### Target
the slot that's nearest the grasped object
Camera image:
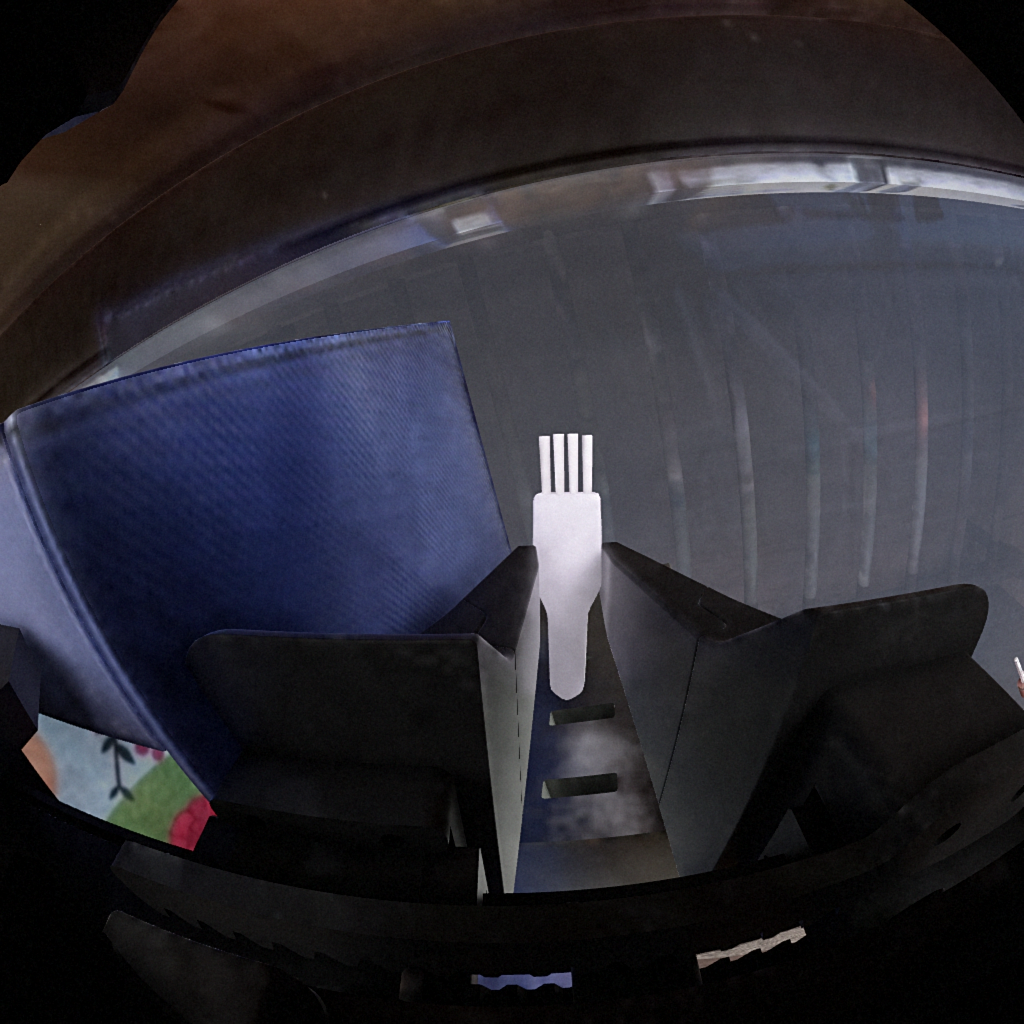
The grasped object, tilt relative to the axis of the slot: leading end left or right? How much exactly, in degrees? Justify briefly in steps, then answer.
Leading end at [567, 696]
50 mm back along its center line: [566, 490]
If it were straight, that would be at [515, 509]
The difference has a component of 56.9 px right
At about 4.82 px/mm, that's 56.9 / 4.82 = 11.8 mm
Its back end leans asin(11.8 / 50) = 14° that way, so its leading end points left
So: Left, 14°

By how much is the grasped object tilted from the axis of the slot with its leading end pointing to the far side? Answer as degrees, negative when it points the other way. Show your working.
If it were straight, the grasped object would be seen about 48° from end-on
It's seen about 60° from end-on
Its back end leans 60 - 48 = 12° to the far side, so its leading end points to the near side
So: -12

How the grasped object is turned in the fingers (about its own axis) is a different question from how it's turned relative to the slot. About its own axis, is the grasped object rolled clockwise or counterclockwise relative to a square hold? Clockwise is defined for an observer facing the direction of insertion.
Clockwise

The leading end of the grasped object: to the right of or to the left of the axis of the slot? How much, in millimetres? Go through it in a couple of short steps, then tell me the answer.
Leading end at [567, 696], slot at [582, 714]
Gap along the axis ≈ 6.7 mm
Pushed straight in, it lands at [572, 715]
Its miss has a component of 9.4 px left
Scale that way ≈ 4.0 px/mm
Offset = 9.4 / 4.0 = 2.4 mm
So: Left, 2.4 mm

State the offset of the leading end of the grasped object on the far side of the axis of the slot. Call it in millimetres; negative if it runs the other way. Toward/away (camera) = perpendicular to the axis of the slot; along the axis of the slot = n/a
+0.6

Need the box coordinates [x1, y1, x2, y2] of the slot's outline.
[549, 702, 615, 725]

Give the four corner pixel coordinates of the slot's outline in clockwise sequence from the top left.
[550, 710], [614, 702], [615, 717], [549, 725]

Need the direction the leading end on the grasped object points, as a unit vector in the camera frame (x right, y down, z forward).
[0.03, 0.99, 0.14]
